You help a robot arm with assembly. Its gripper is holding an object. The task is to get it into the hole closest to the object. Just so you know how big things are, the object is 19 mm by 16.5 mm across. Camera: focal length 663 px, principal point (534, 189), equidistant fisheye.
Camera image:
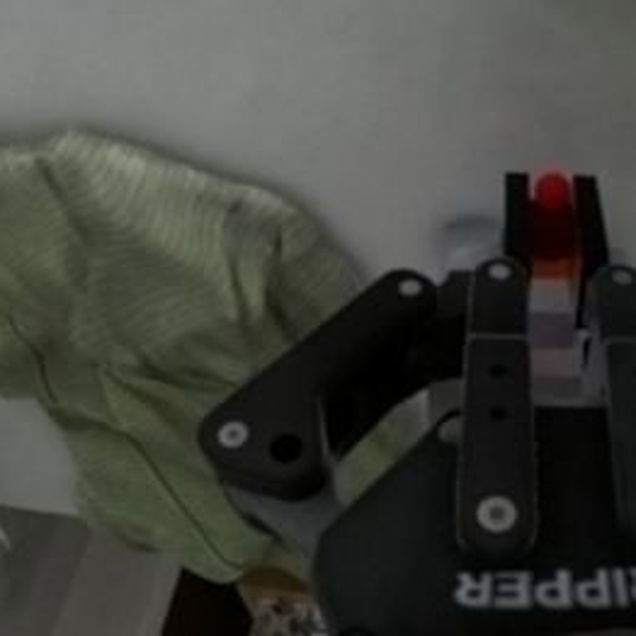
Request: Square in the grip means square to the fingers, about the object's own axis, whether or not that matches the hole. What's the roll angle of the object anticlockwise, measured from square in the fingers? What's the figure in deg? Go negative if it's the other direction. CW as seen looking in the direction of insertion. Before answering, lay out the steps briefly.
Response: Across its leading end, its midline runs from (512, 264) to (576, 265)
Square in the fingers, that would run from (512, 263) to (576, 266)
So it's rolled about 2° anticlockwise
=> 2

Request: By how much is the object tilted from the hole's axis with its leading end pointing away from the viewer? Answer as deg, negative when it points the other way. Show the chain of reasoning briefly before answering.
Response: If it were straight, the object would be seen about 55° from end-on
It's seen about 49° from end-on
Its tail end leans 55 - 49 = 6° toward the viewer, so its leading end points away from the viewer
=> 6

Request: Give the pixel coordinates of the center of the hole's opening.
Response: (547, 329)

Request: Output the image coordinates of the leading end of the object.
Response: (544, 264)

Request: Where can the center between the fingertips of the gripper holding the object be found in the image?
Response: (548, 207)

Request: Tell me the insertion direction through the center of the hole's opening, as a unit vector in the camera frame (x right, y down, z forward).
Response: [-0.07, 0.88, 0.47]

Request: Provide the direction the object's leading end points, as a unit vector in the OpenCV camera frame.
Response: [-0.07, 0.82, 0.57]

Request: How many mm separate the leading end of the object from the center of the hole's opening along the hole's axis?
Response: 23.7 mm

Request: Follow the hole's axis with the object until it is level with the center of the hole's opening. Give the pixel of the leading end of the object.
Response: (538, 328)

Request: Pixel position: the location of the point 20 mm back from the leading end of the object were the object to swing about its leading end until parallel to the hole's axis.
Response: (550, 203)
